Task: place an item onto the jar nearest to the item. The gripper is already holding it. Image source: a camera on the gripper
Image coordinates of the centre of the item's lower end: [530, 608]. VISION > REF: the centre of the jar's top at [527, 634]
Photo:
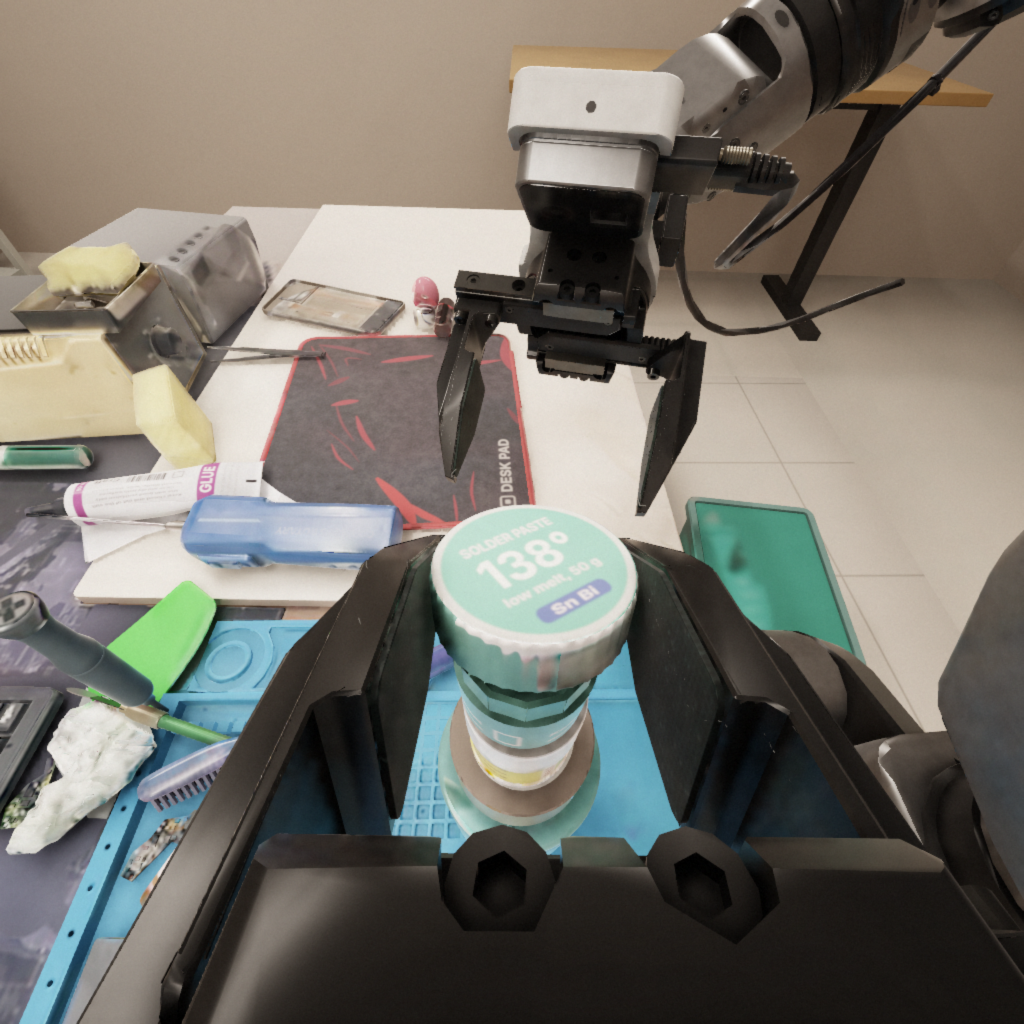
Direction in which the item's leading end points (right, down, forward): [-0.03, 0.81, 0.58]
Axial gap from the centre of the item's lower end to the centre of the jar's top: 1.53 cm
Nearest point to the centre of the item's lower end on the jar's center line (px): [531, 600]

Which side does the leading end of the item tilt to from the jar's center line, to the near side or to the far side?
Near side
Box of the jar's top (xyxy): [455, 571, 600, 709]
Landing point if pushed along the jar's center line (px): [527, 641]

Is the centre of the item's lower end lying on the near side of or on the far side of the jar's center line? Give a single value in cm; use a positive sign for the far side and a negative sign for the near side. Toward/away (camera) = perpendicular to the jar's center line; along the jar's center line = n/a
-0.17

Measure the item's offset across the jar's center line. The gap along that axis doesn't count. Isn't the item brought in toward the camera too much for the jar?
Yes
